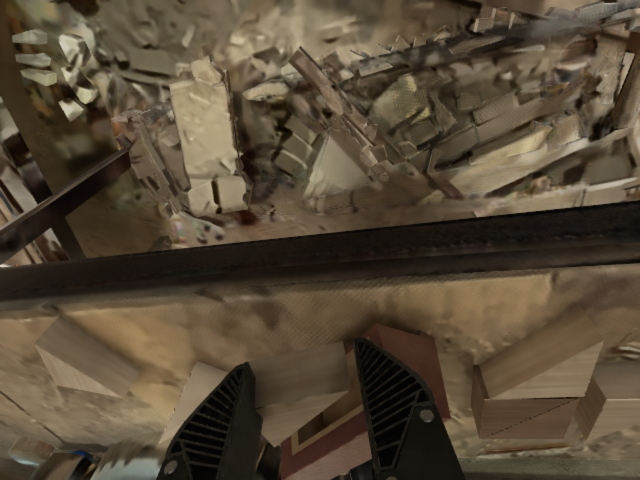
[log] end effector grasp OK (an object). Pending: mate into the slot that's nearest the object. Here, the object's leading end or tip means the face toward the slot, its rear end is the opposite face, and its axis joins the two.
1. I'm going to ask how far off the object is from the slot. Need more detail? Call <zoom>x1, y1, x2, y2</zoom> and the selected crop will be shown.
<zoom>200, 220, 460, 480</zoom>
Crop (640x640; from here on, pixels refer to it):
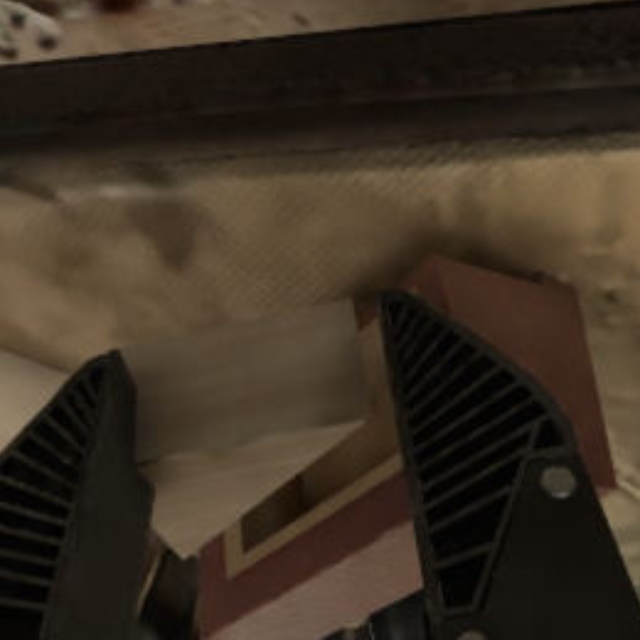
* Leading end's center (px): [263, 436]
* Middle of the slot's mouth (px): [315, 442]
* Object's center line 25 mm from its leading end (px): [154, 416]
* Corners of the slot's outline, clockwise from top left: [235, 445], [395, 317], [422, 437], [242, 555]
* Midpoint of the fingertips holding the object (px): [236, 364]
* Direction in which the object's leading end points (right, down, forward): [0.83, 0.35, 0.43]
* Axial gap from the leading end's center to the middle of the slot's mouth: 27 mm
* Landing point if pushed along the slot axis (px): [366, 450]
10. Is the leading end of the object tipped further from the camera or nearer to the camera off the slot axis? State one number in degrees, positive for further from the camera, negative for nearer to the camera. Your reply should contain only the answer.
-0.4
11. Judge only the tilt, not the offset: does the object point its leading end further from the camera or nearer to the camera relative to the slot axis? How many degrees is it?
Nearer, 0.4°
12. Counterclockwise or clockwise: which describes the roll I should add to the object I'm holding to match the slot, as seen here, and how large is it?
Clockwise, 1.8°.
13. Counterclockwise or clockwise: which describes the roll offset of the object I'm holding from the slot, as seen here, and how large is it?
Counterclockwise, 1.8°.
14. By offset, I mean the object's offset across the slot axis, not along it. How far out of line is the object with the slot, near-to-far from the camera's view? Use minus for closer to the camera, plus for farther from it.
-21 mm
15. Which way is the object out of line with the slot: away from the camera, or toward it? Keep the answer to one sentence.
It is out of line toward the camera.
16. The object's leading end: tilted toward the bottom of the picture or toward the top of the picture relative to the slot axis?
Down
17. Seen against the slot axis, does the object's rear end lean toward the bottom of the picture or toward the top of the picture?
Up
